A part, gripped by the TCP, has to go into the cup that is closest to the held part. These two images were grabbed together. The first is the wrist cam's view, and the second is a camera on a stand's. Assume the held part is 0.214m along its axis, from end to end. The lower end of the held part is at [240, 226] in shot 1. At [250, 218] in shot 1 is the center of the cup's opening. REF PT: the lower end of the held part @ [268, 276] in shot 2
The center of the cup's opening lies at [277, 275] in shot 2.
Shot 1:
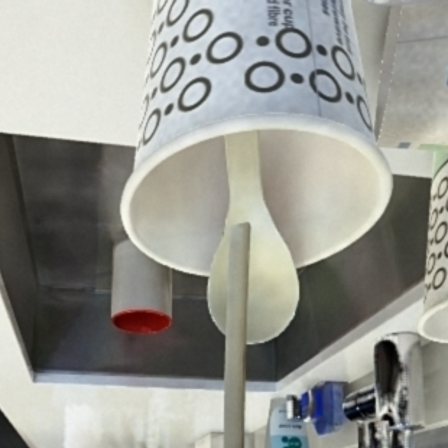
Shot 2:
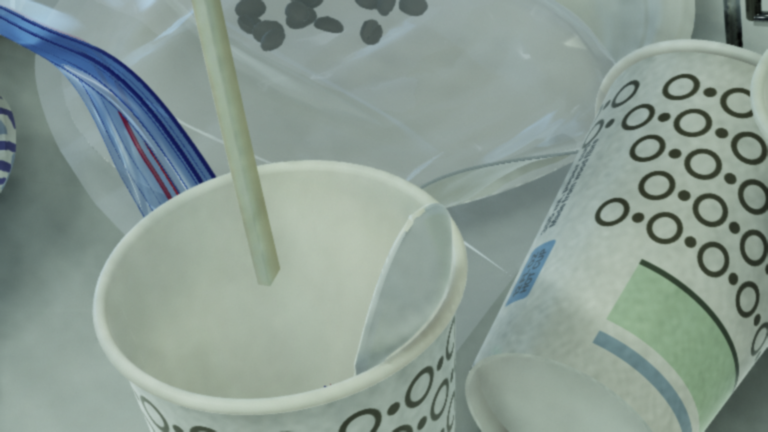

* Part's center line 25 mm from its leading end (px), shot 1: [240, 295]
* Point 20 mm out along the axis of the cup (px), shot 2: [264, 208]
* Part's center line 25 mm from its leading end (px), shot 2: [251, 193]
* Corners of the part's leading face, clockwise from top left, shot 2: [267, 266], [280, 268], [270, 286], [256, 284]
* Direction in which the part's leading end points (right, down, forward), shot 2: [0.12, 0.76, 0.63]
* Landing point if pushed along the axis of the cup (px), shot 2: [270, 283]
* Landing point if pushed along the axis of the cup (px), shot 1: [240, 219]
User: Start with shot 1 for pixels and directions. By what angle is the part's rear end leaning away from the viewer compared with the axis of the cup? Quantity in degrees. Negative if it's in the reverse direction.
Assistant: +1
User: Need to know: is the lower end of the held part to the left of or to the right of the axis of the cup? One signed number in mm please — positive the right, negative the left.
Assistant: -3.4
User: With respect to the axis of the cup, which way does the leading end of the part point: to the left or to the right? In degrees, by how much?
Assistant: 1° right
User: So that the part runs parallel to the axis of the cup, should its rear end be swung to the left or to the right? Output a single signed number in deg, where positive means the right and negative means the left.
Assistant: +1
